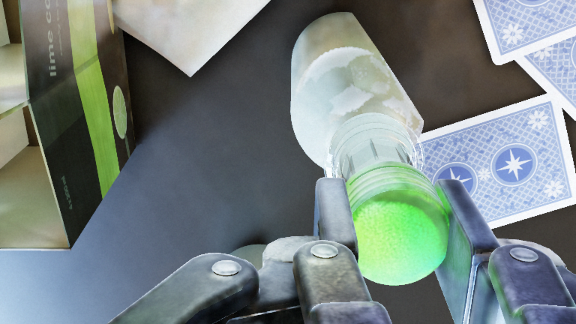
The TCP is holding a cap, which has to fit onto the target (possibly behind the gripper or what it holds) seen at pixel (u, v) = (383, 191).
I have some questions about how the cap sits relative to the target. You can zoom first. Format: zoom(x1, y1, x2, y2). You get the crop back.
zoom(290, 120, 430, 260)
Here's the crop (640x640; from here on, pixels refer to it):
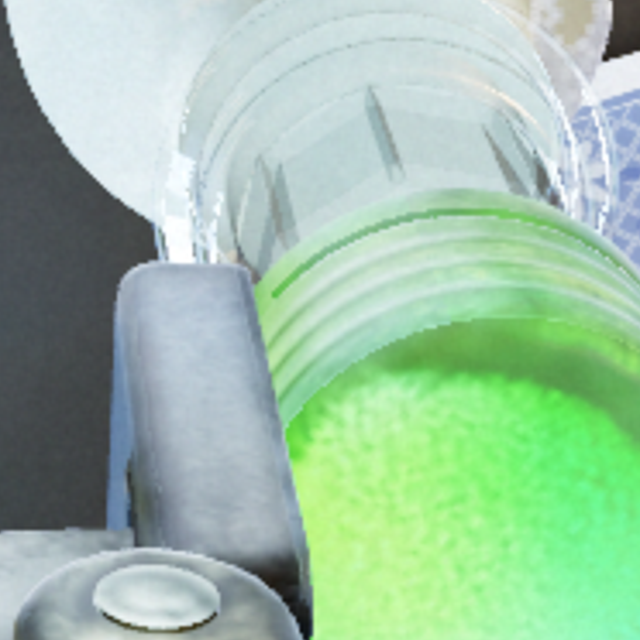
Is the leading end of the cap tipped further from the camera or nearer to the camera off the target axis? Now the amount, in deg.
1° nearer
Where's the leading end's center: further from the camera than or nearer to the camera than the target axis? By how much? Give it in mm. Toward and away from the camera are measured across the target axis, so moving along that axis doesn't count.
2.0 mm further
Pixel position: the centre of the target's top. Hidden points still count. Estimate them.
(426, 327)
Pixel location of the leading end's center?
(443, 400)
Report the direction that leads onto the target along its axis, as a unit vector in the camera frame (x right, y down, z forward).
[0.01, -0.35, 0.94]
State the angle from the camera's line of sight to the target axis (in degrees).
24
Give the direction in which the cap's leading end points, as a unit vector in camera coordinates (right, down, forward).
[-0.01, -0.36, 0.93]
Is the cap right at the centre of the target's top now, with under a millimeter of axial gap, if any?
No
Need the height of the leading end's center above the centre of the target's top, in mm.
5.5
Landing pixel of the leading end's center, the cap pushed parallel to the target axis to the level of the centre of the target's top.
(430, 360)
